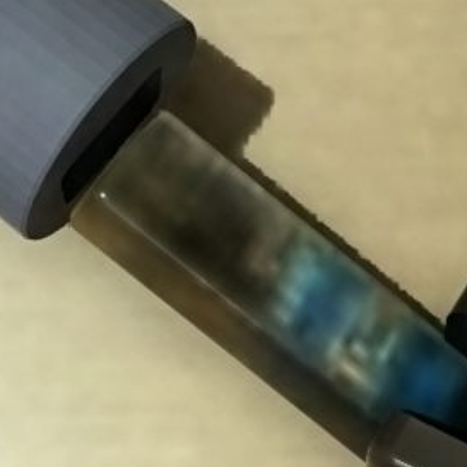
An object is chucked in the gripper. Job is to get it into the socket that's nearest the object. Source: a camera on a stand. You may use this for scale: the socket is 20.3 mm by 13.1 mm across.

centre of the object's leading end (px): [110, 162]
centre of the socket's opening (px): [112, 137]
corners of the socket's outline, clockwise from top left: [162, 61], [159, 99], [66, 207], [59, 178]
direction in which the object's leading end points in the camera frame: [-0.78, -0.62, -0.05]
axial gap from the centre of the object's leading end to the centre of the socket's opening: 2 mm
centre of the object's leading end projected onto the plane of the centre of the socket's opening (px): [98, 152]

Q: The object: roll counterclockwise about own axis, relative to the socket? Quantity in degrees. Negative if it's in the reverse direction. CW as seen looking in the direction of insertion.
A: -23

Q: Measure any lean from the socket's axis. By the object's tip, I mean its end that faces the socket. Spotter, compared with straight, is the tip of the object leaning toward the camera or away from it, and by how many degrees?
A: Toward the camera, 14°

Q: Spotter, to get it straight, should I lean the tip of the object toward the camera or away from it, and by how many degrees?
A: Away from the camera, 14°

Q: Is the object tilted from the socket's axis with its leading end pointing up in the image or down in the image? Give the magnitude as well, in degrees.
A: up, 1°

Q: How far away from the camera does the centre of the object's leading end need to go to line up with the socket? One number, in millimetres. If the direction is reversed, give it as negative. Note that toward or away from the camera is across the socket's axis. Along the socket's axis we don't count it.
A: 1
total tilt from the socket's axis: 14°
